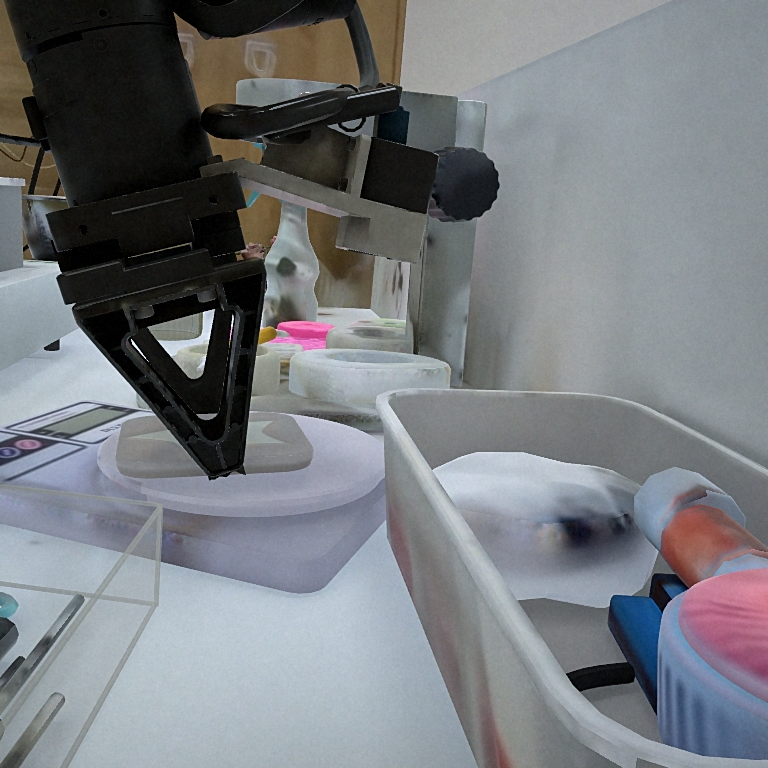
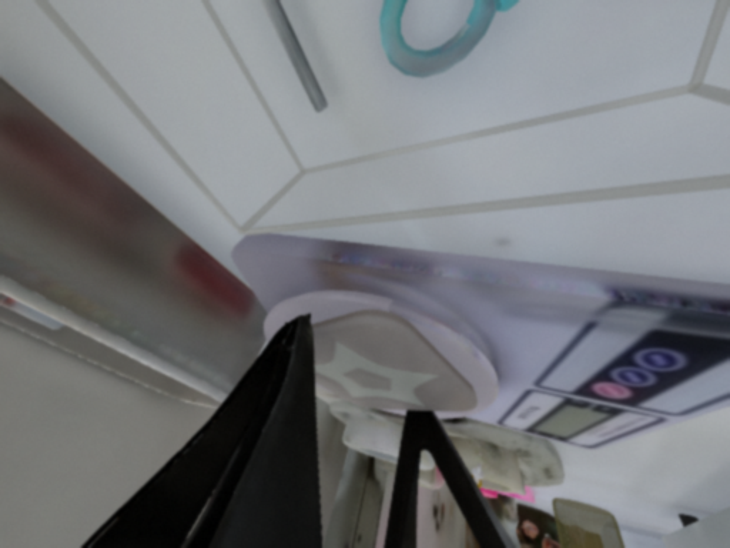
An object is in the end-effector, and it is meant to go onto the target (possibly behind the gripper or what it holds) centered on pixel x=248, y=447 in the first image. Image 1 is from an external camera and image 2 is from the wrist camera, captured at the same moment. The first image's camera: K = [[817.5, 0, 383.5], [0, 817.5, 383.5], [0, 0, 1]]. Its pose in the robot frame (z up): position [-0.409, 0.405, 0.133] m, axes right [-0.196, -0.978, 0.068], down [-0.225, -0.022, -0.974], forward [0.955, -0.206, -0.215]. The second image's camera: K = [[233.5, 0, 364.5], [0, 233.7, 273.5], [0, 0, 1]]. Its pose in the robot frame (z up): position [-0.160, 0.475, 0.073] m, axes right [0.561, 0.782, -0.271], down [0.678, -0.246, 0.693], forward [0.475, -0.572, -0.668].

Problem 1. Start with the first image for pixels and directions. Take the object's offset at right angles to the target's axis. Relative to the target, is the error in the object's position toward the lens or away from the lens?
Toward the lens
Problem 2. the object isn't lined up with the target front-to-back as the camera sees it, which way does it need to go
back, away from the camera
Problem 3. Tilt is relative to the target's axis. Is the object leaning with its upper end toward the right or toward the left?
Its upper end is leaning toward the left.
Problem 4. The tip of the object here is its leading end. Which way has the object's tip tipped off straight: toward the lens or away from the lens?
Toward the lens, by 2.2°.
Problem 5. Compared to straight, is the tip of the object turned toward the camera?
Yes
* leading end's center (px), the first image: (213, 449)
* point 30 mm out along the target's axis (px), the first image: (250, 380)
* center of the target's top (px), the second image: (368, 374)
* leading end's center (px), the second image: (371, 366)
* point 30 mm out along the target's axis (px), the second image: (351, 437)
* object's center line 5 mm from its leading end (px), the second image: (369, 376)
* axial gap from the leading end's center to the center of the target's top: 4 mm
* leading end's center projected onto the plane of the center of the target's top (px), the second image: (373, 357)
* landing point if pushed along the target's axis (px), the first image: (213, 459)
